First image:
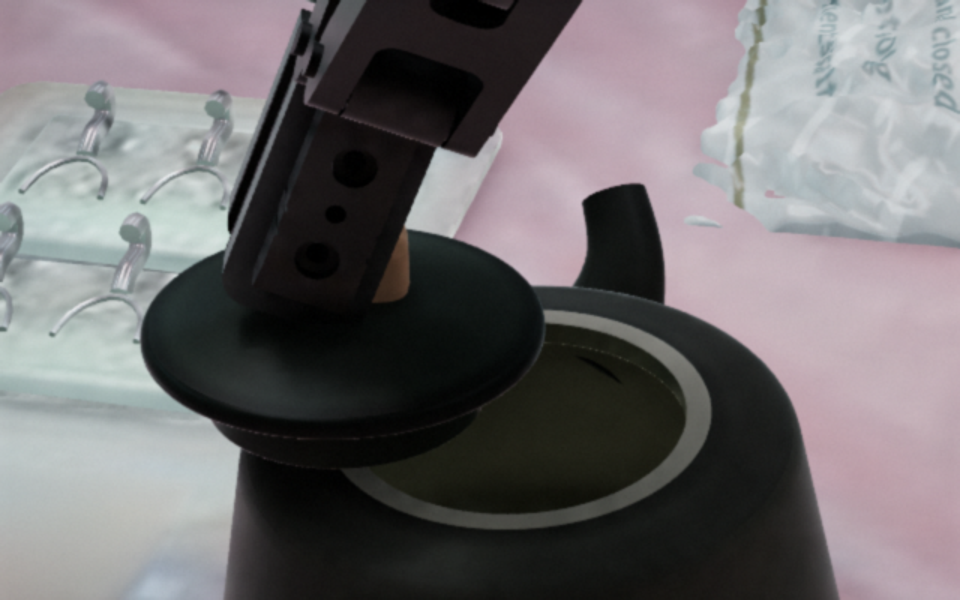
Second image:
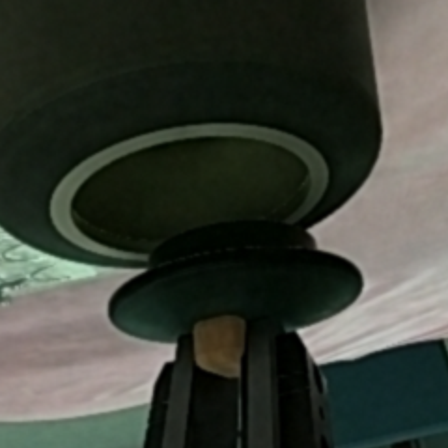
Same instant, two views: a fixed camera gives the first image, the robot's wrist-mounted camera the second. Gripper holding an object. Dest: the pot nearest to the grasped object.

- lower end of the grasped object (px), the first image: [346, 396]
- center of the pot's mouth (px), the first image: [518, 413]
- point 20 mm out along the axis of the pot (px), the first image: [511, 301]
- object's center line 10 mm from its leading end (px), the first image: [343, 338]
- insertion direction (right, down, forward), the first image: [0.05, 0.84, 0.54]
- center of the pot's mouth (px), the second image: [195, 205]
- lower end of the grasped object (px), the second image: [233, 257]
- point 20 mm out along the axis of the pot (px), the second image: [209, 294]
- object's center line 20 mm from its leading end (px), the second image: [242, 337]
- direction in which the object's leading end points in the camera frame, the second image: [-0.13, -0.86, 0.50]
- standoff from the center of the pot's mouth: 3 mm
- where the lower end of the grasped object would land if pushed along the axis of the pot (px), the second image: [231, 245]
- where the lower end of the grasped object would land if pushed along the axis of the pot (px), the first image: [347, 412]
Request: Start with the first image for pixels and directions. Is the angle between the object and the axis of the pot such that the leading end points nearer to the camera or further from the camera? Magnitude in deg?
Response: nearer, 3°
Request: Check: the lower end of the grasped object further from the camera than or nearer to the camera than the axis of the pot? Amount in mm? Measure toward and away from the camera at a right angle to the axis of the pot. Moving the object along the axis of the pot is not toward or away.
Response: further, 4 mm
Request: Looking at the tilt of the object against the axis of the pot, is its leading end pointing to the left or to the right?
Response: left
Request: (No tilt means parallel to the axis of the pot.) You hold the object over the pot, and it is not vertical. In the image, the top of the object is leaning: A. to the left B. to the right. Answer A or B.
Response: B
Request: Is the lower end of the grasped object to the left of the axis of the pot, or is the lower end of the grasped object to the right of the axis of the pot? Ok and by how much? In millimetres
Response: left, 26 mm
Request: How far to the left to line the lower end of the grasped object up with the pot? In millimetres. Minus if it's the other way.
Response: -26
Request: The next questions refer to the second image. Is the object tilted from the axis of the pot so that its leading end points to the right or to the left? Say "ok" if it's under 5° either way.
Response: ok
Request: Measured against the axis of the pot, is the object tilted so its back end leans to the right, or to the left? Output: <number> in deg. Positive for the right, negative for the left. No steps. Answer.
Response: -4
